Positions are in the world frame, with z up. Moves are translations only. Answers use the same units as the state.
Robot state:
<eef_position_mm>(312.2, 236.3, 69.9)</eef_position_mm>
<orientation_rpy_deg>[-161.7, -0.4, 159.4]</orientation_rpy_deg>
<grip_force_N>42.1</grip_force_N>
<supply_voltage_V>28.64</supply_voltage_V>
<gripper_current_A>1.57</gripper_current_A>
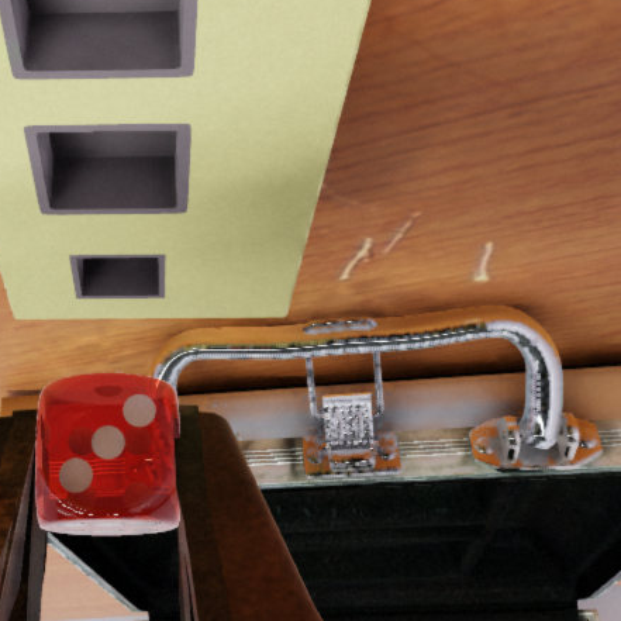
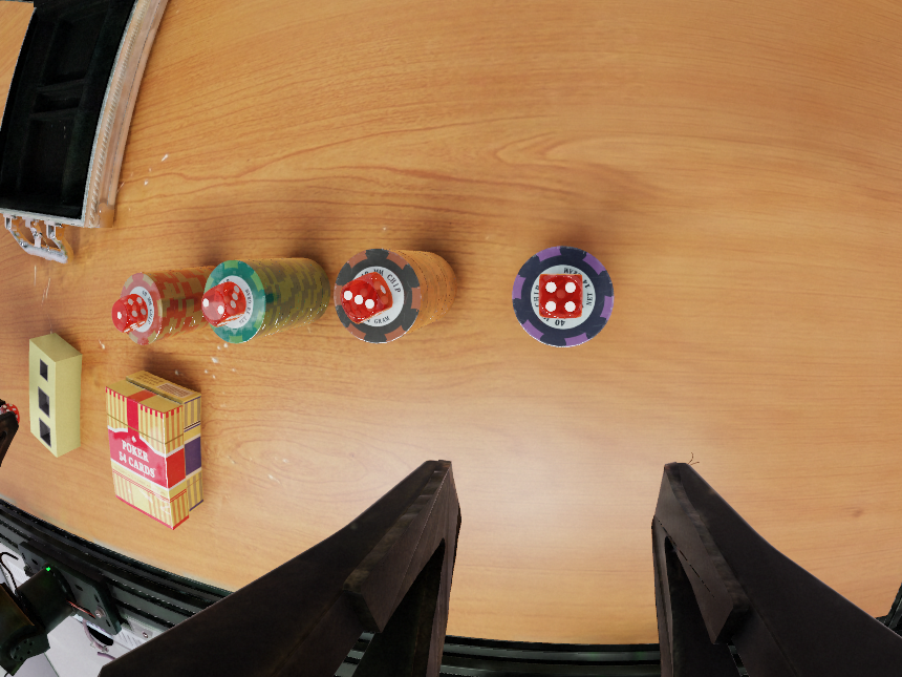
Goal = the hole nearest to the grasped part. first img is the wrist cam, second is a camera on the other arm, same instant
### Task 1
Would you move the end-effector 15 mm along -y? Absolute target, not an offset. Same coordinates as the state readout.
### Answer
(312.2, 221.3, 69.9)
